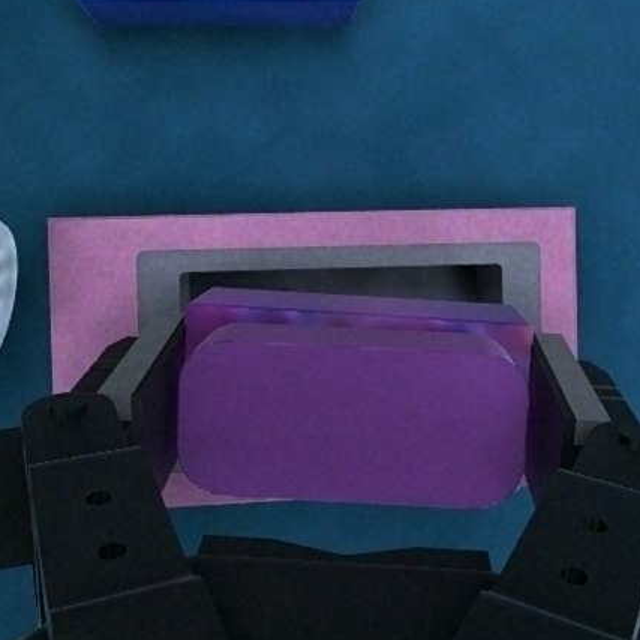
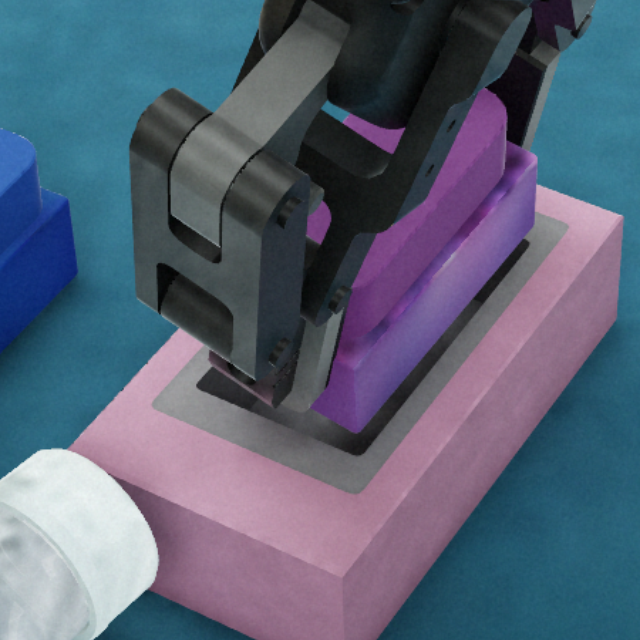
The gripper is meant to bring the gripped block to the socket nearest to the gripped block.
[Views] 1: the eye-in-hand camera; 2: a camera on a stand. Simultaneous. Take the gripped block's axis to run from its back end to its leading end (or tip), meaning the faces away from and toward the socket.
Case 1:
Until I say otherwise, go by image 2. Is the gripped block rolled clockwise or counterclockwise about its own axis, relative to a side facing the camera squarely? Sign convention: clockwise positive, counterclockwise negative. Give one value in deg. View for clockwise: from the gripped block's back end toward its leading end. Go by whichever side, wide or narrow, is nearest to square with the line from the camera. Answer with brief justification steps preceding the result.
Across its leading end, its midline runs from (319, 258) to (450, 328)
Square to the camera, that would run from (304, 294) to (464, 292)
So it's rolled about 35° clockwise
So: 35
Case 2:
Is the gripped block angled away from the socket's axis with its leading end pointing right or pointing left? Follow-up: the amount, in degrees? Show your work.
Leading end at (384, 293)
10 mm back along its center line: (383, 260)
If it were straight, that would be at (383, 254)
The difference has a component of 0.0 px left
At about 5.28 px/mm, that's 0.0 / 5.28 = 0.0 mm
Its back end leans asin(0.0 / 10) = 0° that way
So: 0°
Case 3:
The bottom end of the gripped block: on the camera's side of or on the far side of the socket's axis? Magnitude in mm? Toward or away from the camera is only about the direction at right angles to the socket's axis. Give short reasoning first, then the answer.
Leading end at (384, 293), socket at (368, 312)
Gap along the axis ≈ 4.8 mm
Pushed straight in, it lands at (384, 311)
Its miss has a component of 1.4 px away from the camera
Scale that way ≈ 3.57 px/mm
Offset = 1.4 / 3.57 = 0.4 mm
So: far side, 0.4 mm
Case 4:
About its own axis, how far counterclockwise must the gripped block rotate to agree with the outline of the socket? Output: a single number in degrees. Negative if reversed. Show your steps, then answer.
Across its leading end, its midline runs from (319, 258) to (450, 328)
Matched to the socket, that would run from (315, 262) to (454, 324)
So it's rolled about 4° clockwise
So: 4
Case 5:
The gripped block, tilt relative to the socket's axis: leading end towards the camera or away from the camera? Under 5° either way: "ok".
away
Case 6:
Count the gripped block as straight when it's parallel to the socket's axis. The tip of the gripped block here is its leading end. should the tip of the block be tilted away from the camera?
no
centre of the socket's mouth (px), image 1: (346, 355)
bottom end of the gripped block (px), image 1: (358, 370)
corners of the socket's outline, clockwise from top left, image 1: (178, 272), (502, 262), (505, 433), (183, 450)
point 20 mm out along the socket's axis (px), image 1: (356, 371)
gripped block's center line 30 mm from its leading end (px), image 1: (356, 414)
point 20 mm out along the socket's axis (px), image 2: (367, 235)
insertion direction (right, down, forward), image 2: [0.01, 0.73, 0.68]
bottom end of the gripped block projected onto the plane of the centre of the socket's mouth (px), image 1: (355, 366)
